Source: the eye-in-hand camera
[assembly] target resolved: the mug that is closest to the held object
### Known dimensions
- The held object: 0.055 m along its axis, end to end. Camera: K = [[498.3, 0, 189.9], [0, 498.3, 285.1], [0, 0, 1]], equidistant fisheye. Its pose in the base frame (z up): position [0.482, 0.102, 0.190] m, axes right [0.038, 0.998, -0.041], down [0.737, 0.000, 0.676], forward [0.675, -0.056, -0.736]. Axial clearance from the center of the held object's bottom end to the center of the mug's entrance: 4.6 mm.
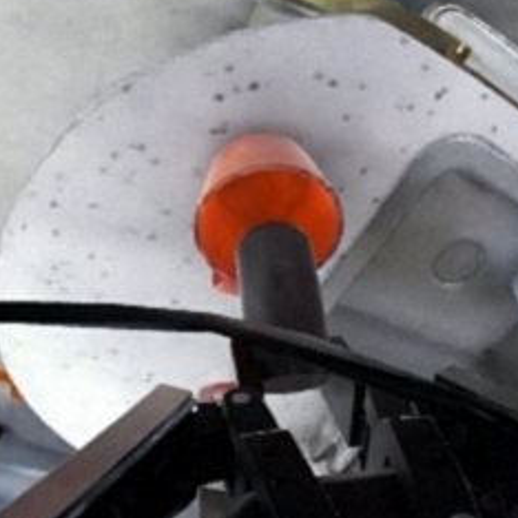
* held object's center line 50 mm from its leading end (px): (290,370)

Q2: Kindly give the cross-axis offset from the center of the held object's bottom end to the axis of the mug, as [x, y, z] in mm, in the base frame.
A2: [-0.2, -0.6, 0.0]
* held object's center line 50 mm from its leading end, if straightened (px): (285,343)
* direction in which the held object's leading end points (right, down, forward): [-0.05, -0.89, 0.46]

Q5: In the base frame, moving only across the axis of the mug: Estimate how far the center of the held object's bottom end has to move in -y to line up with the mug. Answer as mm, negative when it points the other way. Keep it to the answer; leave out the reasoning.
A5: 1

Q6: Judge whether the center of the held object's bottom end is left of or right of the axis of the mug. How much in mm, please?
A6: right, 1 mm

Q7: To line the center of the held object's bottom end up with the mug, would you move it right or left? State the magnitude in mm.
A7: left, 1 mm
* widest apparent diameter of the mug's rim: 140 px
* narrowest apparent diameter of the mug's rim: 112 px
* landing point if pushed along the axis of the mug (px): (271,232)
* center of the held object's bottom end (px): (272,239)
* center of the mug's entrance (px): (269,231)

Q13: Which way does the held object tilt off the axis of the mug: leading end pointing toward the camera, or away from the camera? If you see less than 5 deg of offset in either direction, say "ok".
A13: toward

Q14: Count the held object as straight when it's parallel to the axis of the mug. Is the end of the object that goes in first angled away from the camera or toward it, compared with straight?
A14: toward

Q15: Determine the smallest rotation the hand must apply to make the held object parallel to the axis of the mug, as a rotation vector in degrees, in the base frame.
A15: [4, -20, 0]
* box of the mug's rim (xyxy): [199, 170, 338, 283]
